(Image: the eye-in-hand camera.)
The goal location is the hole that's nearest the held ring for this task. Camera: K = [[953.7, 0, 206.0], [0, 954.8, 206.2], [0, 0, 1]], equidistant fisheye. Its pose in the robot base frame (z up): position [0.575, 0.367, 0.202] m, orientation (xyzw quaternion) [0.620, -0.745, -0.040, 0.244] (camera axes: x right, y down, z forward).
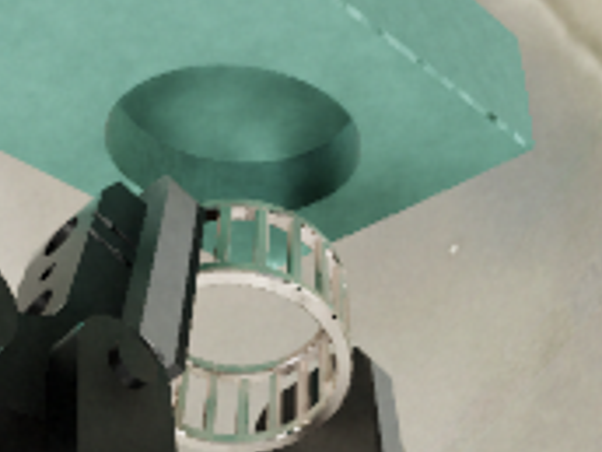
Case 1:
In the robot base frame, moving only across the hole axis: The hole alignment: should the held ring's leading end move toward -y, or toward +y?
+y
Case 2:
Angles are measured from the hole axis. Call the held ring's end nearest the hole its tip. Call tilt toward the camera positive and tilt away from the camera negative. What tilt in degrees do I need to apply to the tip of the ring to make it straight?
+27°
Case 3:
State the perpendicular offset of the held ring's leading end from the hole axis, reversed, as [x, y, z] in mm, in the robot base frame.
[11.4, 3.1, 6.7]
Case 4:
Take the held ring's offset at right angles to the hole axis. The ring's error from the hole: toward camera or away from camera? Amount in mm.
Away from camera, 13 mm.
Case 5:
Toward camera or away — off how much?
13 mm away from the camera.
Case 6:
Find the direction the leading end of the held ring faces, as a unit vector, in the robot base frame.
[0.10, -0.39, -0.91]
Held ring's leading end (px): [236, 292]
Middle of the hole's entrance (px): [232, 148]
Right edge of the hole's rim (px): [360, 158]
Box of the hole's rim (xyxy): [103, 64, 361, 216]
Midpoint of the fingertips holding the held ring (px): [231, 339]
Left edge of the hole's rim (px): [104, 139]
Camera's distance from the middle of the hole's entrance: 14.2 cm
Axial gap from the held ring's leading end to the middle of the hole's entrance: 1.7 cm
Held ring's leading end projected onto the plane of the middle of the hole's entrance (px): [243, 198]
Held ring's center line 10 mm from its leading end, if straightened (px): [232, 353]
